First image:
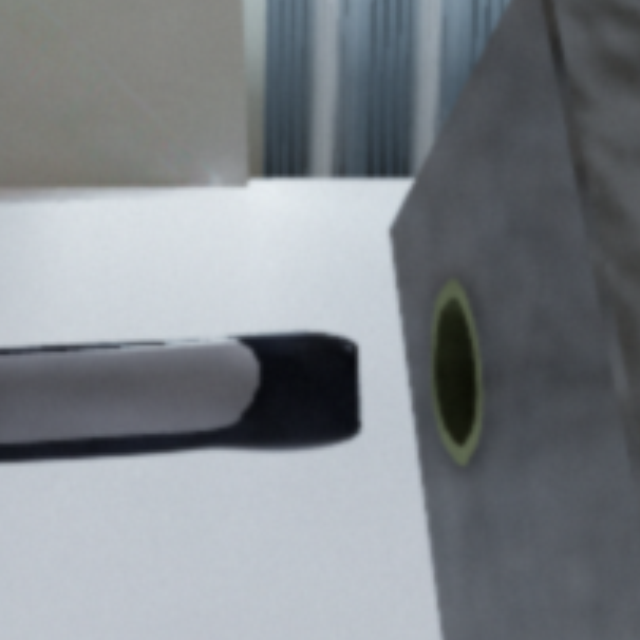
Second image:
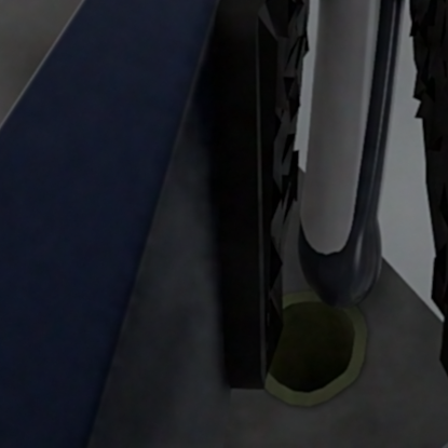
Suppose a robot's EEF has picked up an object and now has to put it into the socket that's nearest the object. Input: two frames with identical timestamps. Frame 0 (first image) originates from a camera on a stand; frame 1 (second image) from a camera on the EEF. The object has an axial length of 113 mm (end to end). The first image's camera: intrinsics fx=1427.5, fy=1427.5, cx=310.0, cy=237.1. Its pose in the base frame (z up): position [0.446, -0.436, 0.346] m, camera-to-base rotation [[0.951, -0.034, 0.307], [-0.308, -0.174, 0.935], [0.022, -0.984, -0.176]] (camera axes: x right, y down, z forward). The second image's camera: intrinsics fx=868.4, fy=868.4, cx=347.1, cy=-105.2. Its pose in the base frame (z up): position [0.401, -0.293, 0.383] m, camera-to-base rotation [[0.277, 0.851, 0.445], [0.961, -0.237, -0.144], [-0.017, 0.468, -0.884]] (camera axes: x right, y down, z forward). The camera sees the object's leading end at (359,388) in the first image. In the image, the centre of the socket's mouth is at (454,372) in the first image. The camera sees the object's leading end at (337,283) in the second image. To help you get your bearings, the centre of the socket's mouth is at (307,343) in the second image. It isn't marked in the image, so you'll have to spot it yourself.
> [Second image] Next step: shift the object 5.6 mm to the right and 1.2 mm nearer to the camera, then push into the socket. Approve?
Not yet. That move goes the wrong way. Tilt the object's rear end 13° to the left, pivoting on its leading end. Move the object 5.6 mm to the left and 1.2 mm nearer to the camera. Then push it straight in.
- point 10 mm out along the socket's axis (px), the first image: (341,375)
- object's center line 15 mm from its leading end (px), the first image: (191,394)
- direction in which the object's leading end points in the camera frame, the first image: [1.00, -0.04, -0.02]
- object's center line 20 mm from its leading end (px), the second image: (344,156)
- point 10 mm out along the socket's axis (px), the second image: (291,290)
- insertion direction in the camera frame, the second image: [0.17, 0.87, 0.46]
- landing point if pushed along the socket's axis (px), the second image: (347,320)
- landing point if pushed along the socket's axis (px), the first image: (437,385)
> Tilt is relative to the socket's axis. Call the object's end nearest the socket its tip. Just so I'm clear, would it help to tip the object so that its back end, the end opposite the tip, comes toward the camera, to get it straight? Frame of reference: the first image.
Yes
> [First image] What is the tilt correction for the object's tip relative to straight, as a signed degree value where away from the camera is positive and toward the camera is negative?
+13°
